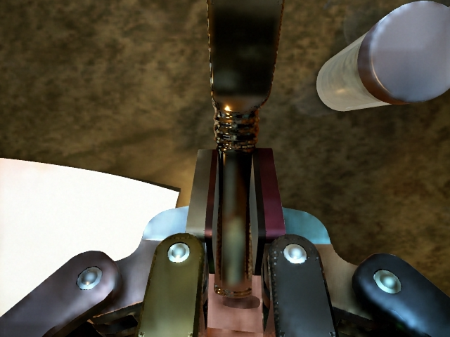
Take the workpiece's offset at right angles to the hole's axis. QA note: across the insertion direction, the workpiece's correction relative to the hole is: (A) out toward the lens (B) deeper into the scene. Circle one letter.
B
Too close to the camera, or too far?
Too close.
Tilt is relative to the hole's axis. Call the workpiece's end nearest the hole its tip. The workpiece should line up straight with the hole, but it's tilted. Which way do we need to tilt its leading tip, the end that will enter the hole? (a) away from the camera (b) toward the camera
b
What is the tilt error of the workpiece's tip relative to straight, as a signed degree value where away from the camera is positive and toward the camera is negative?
+11°
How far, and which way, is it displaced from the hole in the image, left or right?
4.5 mm left
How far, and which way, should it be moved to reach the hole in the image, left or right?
4.5 mm right
